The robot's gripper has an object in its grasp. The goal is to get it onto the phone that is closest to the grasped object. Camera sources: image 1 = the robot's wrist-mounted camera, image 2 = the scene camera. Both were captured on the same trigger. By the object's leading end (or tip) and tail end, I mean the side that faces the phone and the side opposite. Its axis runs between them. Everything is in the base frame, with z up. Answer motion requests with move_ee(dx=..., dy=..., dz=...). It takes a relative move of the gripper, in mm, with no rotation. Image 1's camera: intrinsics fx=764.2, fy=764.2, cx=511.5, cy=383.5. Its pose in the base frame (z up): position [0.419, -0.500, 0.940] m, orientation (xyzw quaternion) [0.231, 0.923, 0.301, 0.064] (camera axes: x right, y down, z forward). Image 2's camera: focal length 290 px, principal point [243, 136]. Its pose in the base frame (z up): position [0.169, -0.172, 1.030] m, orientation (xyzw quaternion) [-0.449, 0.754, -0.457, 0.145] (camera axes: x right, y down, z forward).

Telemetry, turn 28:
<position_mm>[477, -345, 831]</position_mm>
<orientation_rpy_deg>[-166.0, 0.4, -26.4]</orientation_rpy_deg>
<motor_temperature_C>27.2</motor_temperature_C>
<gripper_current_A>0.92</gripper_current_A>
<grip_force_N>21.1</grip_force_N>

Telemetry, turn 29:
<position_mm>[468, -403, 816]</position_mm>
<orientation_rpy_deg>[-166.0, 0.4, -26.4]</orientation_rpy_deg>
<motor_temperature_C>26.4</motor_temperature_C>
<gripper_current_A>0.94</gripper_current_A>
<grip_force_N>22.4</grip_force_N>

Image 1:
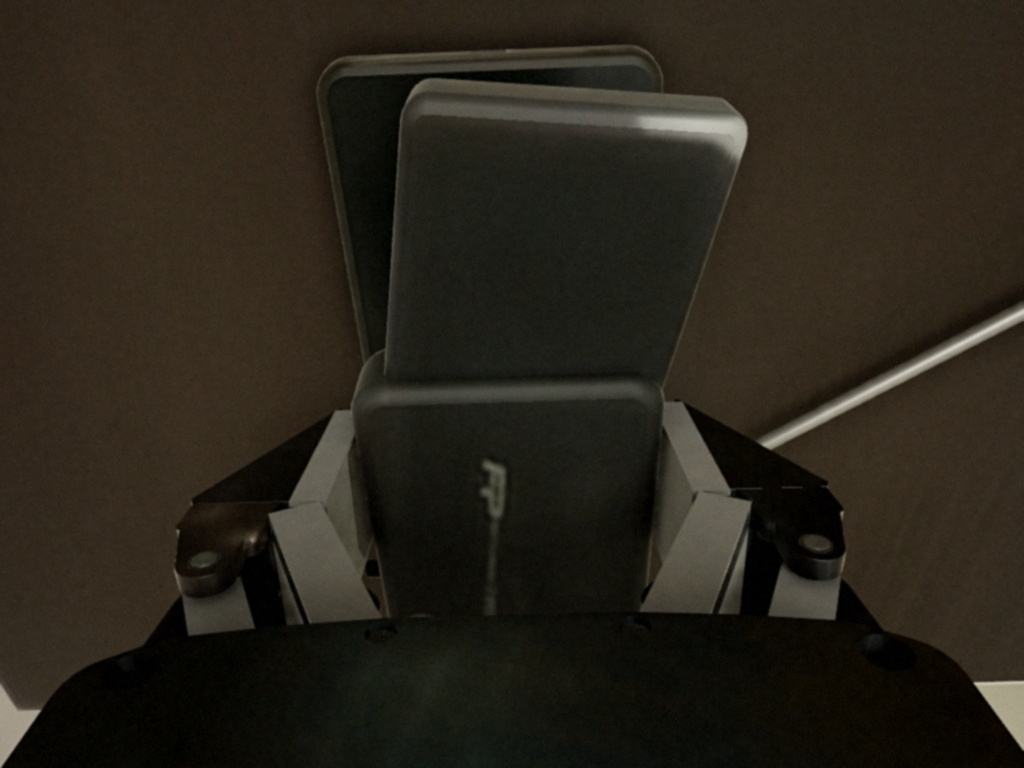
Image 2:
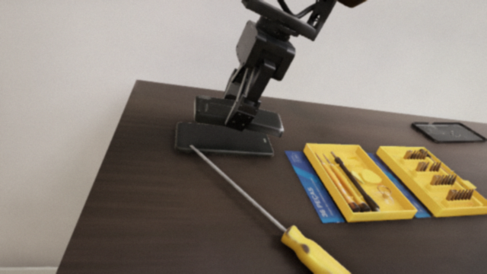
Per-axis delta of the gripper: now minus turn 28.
[-9, -58, -15]
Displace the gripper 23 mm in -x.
move_ee(dx=-23, dy=0, dz=0)
